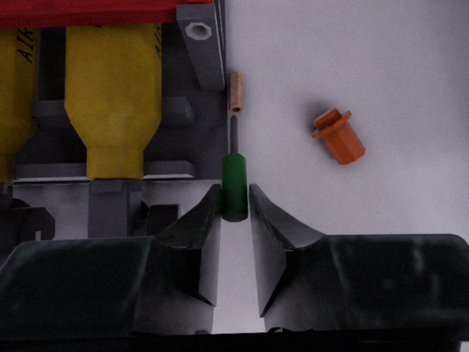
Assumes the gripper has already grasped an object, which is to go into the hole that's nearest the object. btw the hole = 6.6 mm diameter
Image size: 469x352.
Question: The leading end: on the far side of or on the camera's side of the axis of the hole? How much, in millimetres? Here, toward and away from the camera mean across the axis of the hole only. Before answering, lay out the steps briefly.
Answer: Leading end at (233, 116), hole at (236, 109)
Gap along the axis ≈ 5.0 mm
Pushed straight in, it lands at (233, 110)
Its miss has a component of 1.3 px away from the camera
Scale that way ≈ 0.68 px/mm
Offset = 1.3 / 0.68 = 1.9 mm
Answer: far side, 1.9 mm
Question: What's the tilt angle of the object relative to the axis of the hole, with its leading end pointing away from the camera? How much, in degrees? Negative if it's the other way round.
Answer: 21
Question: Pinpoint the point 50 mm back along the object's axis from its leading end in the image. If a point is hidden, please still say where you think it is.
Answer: (234, 160)
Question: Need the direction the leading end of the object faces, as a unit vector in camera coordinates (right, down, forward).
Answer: [-0.01, -0.79, 0.62]
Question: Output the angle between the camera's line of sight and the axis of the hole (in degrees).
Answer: 57°
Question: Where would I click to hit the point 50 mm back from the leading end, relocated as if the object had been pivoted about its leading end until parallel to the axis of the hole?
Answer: (234, 172)
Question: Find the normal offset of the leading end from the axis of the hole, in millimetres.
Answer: 2.6 mm
